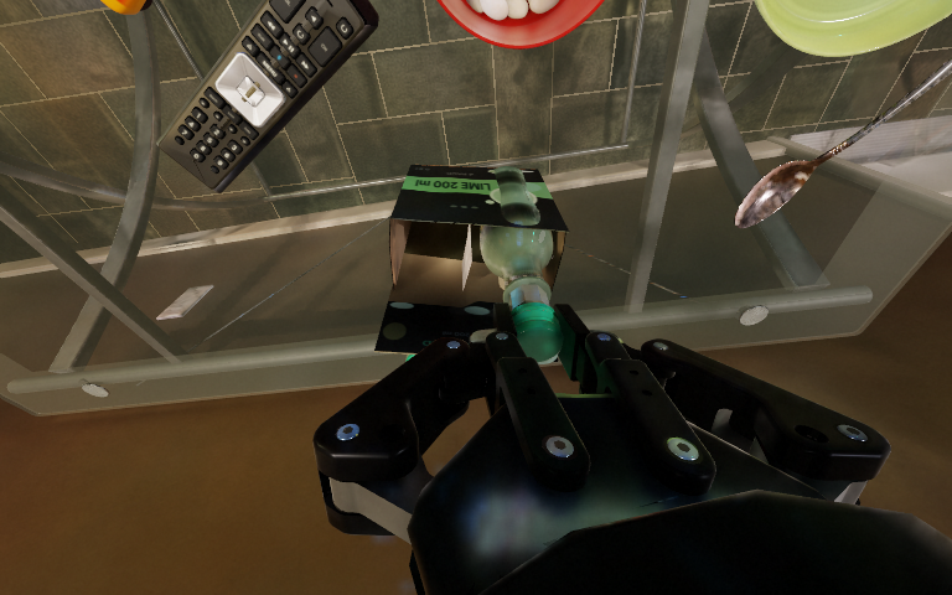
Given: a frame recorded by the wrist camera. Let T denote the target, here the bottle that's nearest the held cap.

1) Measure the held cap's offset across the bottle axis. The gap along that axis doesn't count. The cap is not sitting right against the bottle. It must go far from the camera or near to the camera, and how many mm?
Far from the camera, by 2 mm.
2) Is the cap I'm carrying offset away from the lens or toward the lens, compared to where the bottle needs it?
It's offset toward the lens.
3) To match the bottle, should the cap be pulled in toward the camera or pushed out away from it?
Pushed out
